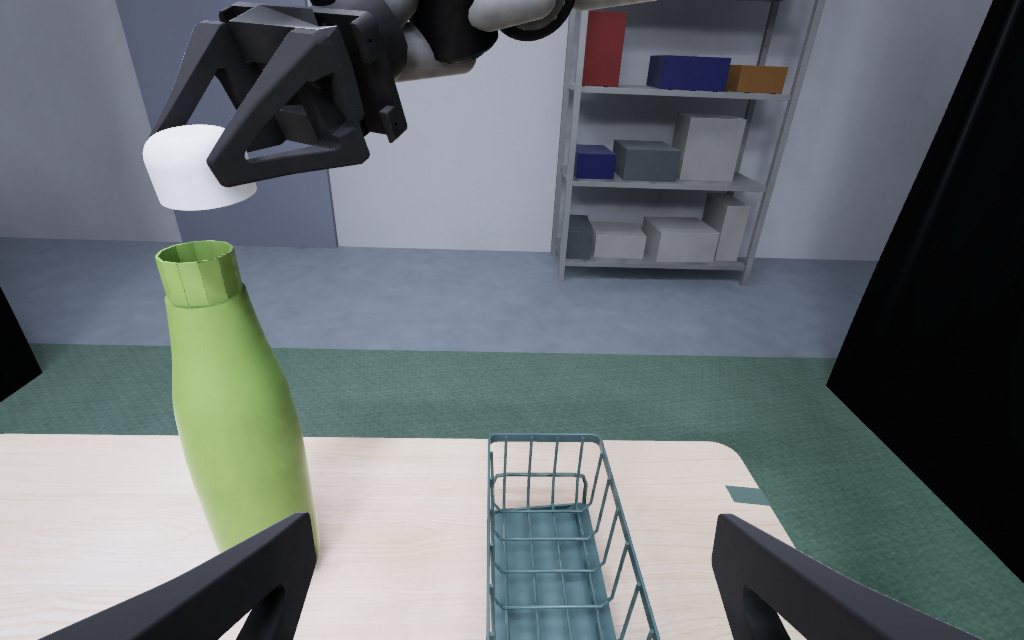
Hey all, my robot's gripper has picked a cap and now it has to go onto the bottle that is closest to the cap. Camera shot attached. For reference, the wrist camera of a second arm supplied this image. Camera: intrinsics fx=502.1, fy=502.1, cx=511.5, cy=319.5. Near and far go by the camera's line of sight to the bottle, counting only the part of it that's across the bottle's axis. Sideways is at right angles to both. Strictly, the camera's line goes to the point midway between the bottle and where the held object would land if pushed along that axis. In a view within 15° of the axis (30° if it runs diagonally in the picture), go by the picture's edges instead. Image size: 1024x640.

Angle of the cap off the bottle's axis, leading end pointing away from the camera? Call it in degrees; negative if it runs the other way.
+5.2
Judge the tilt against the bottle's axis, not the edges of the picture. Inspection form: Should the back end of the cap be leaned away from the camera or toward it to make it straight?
The back end should be leaned 5.2° away from the camera.
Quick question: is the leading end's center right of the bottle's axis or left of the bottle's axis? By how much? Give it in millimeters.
Right, 12.9 mm
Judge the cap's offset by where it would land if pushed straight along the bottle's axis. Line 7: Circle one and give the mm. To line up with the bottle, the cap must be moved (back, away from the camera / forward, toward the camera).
Back, away from the camera, 20.1 mm
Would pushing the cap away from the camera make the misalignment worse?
No
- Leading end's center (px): [209, 193]
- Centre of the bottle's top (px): [195, 251]
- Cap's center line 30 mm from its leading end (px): [189, 131]
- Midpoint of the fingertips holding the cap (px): [183, 167]
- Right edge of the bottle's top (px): [233, 246]
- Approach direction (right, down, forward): [-0.04, 0.89, 0.46]
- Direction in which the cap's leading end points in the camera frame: [-0.02, 0.82, 0.57]
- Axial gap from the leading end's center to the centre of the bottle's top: 34.8 mm
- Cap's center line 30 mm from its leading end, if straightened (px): [194, 130]
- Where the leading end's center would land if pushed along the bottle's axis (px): [225, 259]
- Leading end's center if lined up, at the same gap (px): [178, 187]
